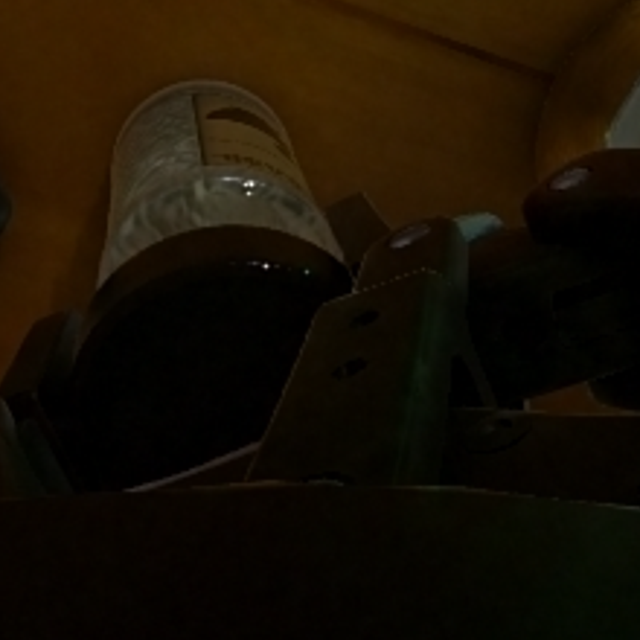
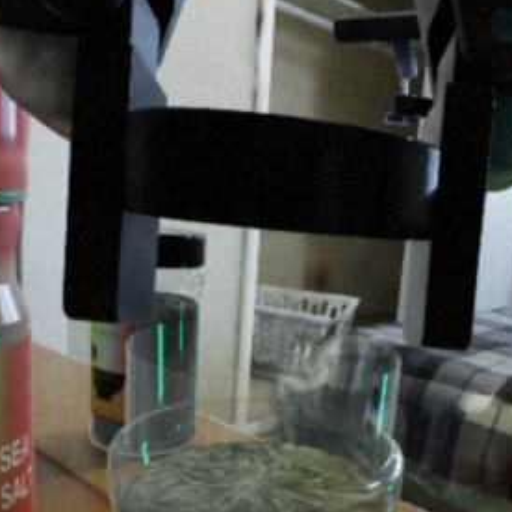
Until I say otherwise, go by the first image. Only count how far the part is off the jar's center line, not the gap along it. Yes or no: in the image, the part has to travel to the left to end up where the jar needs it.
No
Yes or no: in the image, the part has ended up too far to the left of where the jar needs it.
Yes
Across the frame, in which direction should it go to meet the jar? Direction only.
right
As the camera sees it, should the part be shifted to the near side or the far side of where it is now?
the far side
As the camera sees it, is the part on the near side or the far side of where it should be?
the near side
